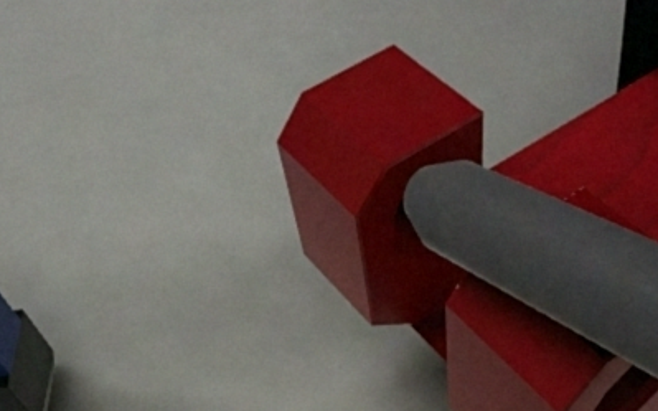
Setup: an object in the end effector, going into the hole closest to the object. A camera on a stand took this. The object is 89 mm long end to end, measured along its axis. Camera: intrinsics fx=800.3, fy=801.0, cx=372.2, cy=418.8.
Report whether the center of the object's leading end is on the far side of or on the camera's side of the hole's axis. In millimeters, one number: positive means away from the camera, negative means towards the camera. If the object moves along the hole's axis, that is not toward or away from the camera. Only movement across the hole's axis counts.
-11.0
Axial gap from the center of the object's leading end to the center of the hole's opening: 5.8 mm

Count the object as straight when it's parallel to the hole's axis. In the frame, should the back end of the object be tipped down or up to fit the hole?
down

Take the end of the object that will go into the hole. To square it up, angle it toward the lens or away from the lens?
Toward the lens
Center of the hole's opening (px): x=430, y=211
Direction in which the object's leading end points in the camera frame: [-0.58, -0.49, 0.65]
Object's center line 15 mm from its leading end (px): x=544, y=253
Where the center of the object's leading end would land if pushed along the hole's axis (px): x=385, y=159
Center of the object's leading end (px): x=424, y=192
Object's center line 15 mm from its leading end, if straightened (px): x=537, y=293
